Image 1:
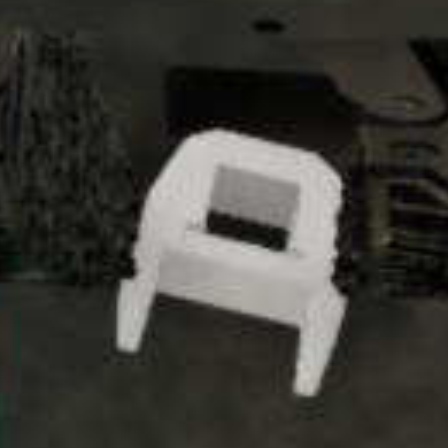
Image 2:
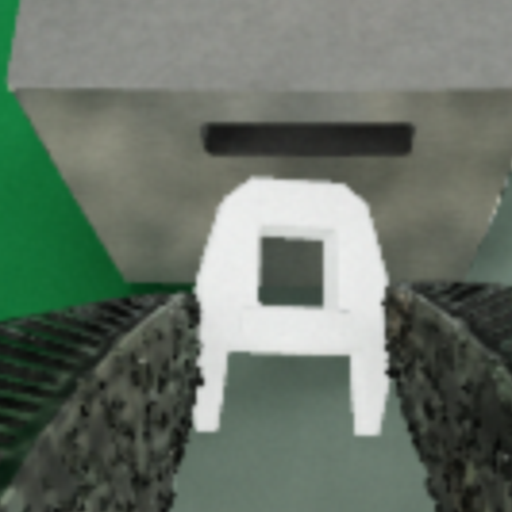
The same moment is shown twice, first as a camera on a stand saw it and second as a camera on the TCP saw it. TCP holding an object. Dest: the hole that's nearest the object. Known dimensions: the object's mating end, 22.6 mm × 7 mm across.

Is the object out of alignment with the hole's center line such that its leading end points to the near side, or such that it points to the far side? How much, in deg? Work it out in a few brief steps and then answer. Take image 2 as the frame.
If it were straight, the object would be seen about 68° from end-on
It's seen about 76° from end-on
Its tail end leans 76 - 68 = 8° to the far side, so its leading end points to the near side
Answer: Near side, 8 degrees
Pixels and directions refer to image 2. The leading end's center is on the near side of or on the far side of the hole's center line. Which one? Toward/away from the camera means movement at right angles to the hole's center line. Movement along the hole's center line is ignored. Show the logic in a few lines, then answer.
Image 2: leading end at (293, 186), hole at (307, 140)
Image 1: leading end at (261, 161), hole at (282, 110)
Let g be the gap along the axis, d the offset away from image 2's camera, and s the offset to the right in image 2
s ≈ -1.6 mm
In image 2 it looks 5.6 mm out along the axis: 0.91 g + 0.41 d = 5.6
In image 1 it looks 5.8 mm out along the axis: 0.56 g + 0.81 d - 0.17 s = 5.8
Solving: g = 4.5 mm, d = 3.7 mm
Answer: Far side
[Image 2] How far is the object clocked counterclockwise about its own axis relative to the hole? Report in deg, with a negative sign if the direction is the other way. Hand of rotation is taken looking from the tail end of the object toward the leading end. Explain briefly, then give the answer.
Across its leading end, its midline runs from (233, 182) to (351, 189)
Matched to the hole, that would run from (232, 185) to (353, 186)
So it's rolled about 15° clockwise
Answer: -15
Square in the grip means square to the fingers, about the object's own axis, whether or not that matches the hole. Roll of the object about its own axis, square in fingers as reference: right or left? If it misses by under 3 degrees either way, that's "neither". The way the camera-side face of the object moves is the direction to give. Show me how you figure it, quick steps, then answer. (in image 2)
Across its leading end, its midline runs from (233, 182) to (351, 189)
Square in the fingers, that would run from (232, 185) to (353, 186)
So it's rolled about 14° right
Answer: Right
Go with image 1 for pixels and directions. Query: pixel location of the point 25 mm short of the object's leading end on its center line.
(227, 319)
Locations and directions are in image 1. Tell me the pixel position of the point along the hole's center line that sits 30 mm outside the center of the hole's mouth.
(241, 270)
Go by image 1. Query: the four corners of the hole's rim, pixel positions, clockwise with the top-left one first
(163, 64), (399, 79), (401, 155), (166, 140)
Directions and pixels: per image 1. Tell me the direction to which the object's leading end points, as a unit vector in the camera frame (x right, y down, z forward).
[0.11, -0.67, 0.73]
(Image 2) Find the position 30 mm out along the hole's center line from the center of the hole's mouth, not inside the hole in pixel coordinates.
(304, 387)
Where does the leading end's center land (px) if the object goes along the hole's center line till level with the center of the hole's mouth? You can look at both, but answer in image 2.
(293, 152)
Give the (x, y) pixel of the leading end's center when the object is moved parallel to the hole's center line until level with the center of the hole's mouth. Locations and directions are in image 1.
(267, 138)
